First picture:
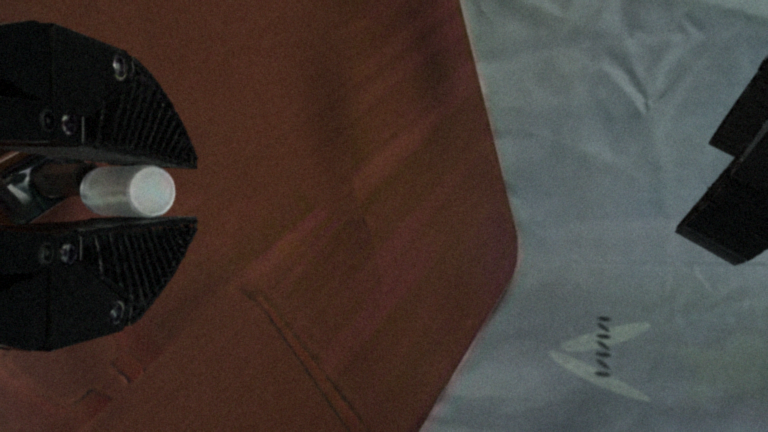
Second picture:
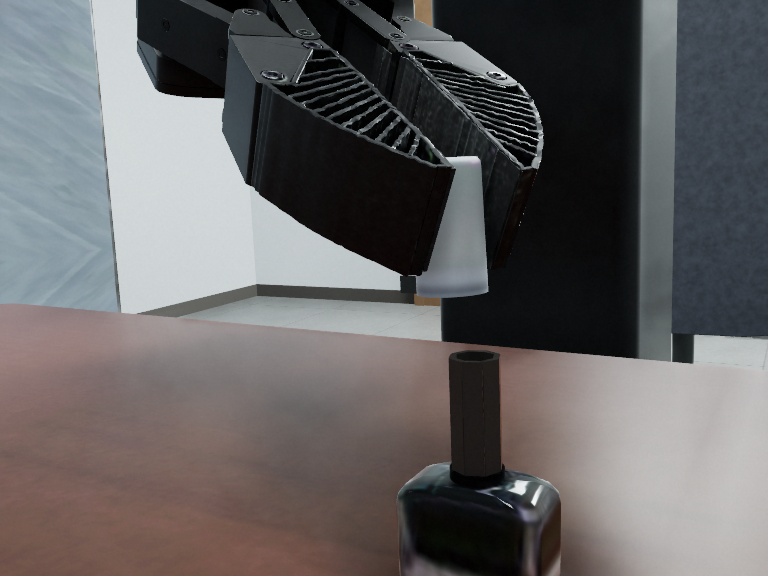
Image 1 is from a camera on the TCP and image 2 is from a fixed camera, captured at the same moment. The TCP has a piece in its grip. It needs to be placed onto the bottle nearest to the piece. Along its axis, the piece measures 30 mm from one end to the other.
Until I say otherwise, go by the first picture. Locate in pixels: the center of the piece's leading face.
[105, 191]

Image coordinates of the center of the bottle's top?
[88, 179]

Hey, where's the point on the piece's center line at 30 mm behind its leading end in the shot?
[153, 191]

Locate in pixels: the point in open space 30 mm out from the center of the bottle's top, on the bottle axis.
[136, 178]

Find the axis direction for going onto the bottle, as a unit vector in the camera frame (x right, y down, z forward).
[-0.81, -0.02, 0.59]

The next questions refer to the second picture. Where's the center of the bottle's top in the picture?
[474, 356]

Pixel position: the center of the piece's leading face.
[452, 292]

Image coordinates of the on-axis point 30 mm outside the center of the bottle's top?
[471, 225]

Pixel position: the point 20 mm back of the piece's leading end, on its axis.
[447, 204]

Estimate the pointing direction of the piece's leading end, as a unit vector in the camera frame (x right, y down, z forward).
[0.07, 0.99, 0.11]

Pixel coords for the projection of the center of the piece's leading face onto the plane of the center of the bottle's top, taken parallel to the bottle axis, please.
[454, 357]

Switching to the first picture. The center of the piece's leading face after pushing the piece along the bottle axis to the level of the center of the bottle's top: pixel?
[82, 191]

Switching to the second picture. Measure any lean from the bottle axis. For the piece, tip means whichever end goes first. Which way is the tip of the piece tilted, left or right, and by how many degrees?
Right, 2 degrees

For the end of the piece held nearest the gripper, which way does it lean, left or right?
left

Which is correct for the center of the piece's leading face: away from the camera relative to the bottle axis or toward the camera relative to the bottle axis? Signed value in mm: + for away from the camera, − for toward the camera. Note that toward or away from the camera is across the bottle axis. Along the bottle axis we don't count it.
-0.5

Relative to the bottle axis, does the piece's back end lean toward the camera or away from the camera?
Away

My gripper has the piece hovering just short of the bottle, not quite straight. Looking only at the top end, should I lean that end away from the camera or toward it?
Toward the camera.
